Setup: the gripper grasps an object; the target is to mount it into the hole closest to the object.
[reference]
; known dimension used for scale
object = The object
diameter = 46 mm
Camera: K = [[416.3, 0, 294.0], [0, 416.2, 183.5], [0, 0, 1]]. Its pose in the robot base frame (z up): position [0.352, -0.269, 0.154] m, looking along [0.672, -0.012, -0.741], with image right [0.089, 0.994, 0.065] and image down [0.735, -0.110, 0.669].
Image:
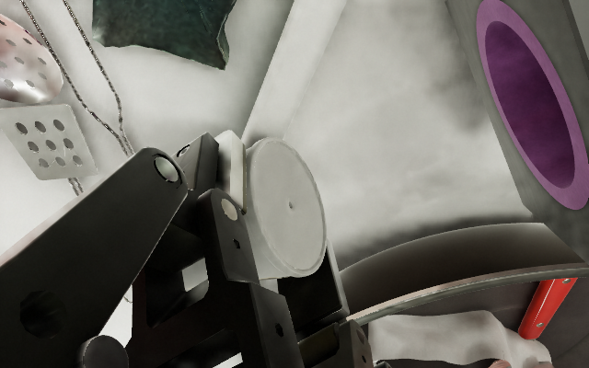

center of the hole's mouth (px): x=524, y=106
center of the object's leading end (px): x=293, y=203
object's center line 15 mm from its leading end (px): x=256, y=215
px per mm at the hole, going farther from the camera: 1.1
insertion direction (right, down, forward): [0.88, -0.38, -0.27]
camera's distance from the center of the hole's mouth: 12.8 cm
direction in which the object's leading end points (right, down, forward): [0.85, -0.28, -0.45]
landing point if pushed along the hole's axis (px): x=520, y=109

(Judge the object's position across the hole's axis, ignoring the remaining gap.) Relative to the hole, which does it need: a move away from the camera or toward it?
toward

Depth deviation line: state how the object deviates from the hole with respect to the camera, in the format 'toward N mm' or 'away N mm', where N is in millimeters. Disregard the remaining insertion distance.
away 4.9 mm

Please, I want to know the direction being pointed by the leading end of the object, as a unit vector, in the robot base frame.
[-0.43, 0.88, 0.20]

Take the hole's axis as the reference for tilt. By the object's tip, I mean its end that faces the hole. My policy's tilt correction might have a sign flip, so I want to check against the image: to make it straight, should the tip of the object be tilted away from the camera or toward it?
The tip should be tilted away from the camera.

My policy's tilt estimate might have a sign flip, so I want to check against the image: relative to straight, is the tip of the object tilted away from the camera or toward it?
The tip is tilted toward the camera.

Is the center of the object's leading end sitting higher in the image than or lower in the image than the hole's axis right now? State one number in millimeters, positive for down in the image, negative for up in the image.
0.4

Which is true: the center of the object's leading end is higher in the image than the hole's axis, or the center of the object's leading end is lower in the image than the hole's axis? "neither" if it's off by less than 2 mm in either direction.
neither

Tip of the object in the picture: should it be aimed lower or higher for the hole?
higher

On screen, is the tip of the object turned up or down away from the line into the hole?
down

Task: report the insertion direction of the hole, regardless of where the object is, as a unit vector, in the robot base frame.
[-0.38, 0.92, 0.00]
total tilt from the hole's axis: 11.8°
